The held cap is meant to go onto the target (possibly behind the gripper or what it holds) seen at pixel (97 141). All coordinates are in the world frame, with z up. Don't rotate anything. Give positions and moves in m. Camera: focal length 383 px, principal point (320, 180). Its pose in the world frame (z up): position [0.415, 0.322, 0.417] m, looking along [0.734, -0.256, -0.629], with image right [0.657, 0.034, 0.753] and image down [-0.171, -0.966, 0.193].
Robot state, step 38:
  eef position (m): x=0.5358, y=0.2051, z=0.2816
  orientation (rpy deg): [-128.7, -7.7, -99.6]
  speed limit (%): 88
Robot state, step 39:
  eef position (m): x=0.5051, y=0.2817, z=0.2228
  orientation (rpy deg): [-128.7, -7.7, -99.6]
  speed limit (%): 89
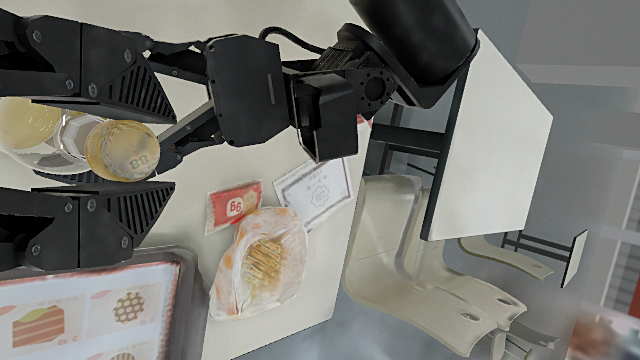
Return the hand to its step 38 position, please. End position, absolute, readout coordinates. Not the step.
x=0.5358, y=0.2051, z=0.2816
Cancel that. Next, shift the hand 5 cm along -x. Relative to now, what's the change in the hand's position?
x=-0.0500, y=0.0000, z=0.0000
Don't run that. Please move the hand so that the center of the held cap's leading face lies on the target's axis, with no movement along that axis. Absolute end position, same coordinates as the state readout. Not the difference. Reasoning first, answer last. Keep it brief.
Now at x=0.5051, y=0.2817, z=0.2228
Move by x=-0.0026, y=0.0028, z=0.0000
x: 0.5051 - 0.0026 = 0.5025
y: 0.2817 + 0.0028 = 0.2845
z: 0.2228 + 0.0000 = 0.2228
Final answer: x=0.5025, y=0.2845, z=0.2228
